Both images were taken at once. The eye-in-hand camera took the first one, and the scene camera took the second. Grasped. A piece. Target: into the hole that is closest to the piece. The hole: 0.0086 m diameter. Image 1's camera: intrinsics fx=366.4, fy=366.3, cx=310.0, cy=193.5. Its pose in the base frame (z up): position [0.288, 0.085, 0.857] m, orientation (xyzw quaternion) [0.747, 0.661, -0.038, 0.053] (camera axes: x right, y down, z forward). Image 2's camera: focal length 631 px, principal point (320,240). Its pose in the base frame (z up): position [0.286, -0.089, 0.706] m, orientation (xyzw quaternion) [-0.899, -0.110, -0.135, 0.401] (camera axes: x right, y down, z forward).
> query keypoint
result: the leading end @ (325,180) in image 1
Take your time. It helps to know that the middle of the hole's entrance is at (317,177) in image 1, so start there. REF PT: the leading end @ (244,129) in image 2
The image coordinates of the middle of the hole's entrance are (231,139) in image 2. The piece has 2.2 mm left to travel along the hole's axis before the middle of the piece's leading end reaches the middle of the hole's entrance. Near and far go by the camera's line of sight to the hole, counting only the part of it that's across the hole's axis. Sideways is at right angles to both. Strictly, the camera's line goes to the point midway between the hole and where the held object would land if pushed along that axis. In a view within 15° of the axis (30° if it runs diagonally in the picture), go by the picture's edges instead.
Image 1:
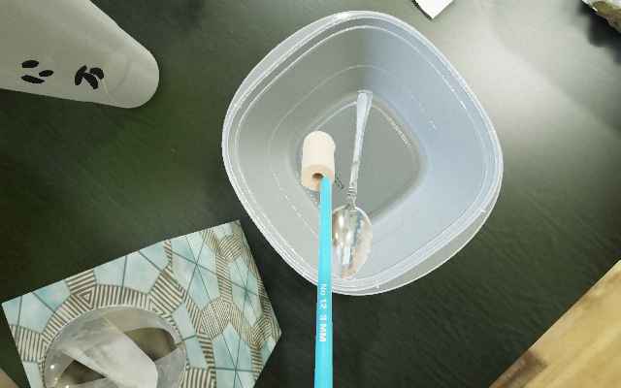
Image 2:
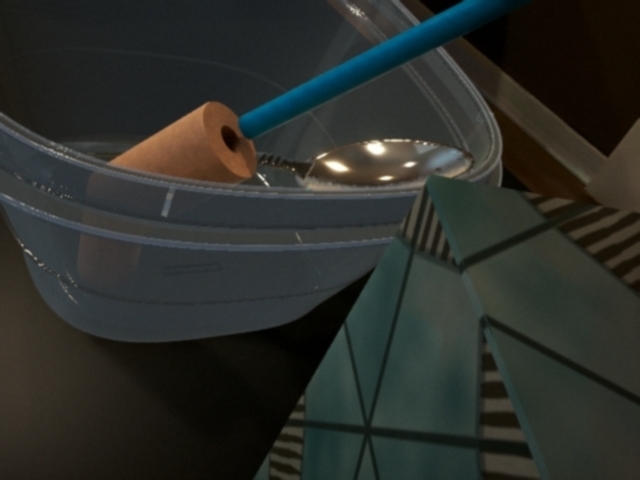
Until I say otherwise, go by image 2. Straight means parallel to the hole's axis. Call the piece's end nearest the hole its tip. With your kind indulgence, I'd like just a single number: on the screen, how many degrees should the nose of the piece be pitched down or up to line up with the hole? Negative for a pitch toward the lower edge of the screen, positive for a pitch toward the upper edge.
-2°
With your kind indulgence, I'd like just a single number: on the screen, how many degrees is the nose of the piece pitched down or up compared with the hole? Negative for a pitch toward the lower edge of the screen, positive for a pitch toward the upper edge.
+2°
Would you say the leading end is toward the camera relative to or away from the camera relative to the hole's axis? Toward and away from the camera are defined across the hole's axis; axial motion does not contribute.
Away
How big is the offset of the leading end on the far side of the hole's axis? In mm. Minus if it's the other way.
6
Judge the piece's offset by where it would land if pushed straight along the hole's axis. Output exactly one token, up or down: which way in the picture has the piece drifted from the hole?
up
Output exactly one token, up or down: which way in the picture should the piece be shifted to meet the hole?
down
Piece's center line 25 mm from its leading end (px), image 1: (325,204)
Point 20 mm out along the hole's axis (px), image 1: (317,195)
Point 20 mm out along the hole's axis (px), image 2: (289,106)
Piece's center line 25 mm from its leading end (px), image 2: (318,91)
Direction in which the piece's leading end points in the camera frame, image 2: [-0.85, 0.33, 0.41]
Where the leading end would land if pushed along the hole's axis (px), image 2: (238,132)
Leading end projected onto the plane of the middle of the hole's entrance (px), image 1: (325,178)
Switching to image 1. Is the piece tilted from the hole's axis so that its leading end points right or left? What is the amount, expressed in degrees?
1° right
